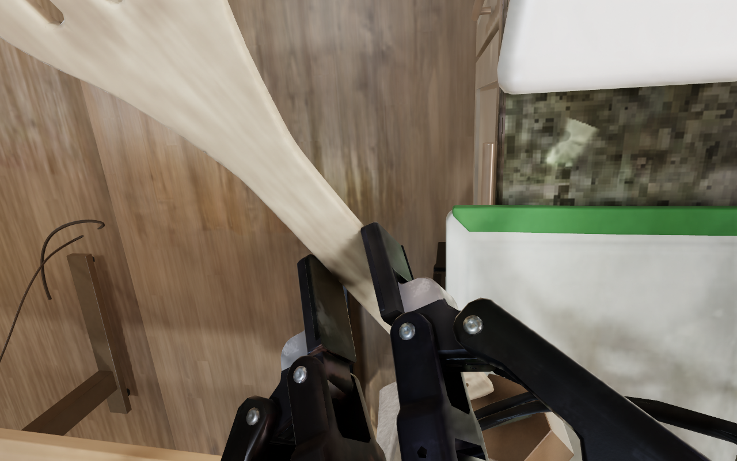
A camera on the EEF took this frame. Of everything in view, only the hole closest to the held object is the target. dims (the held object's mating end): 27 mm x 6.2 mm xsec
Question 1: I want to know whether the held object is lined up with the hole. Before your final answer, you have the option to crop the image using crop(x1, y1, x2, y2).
crop(390, 291, 560, 461)
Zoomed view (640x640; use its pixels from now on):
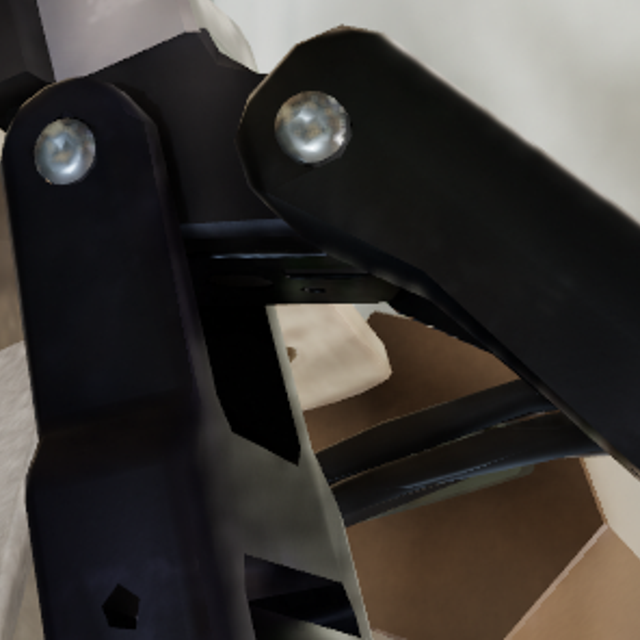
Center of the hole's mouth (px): (423,474)
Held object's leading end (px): (311,391)
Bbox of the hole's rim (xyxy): [330, 425, 521, 519]
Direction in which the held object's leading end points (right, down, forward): [0.49, 0.62, 0.61]
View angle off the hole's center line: 23°
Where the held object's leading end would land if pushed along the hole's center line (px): (316,396)
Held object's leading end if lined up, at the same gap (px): (418,469)

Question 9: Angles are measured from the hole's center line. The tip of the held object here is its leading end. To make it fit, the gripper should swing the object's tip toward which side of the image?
Right

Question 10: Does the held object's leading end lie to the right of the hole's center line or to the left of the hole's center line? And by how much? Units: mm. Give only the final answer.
Left, 13.9 mm

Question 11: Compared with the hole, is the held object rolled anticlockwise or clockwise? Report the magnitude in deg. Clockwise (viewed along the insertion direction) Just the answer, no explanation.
Clockwise, 1°

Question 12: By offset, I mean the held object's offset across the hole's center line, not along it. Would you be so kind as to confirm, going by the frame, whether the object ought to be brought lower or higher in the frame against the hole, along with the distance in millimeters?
Lower, 14.3 mm

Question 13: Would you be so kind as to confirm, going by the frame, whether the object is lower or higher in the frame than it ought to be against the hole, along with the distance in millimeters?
Higher, 14.3 mm
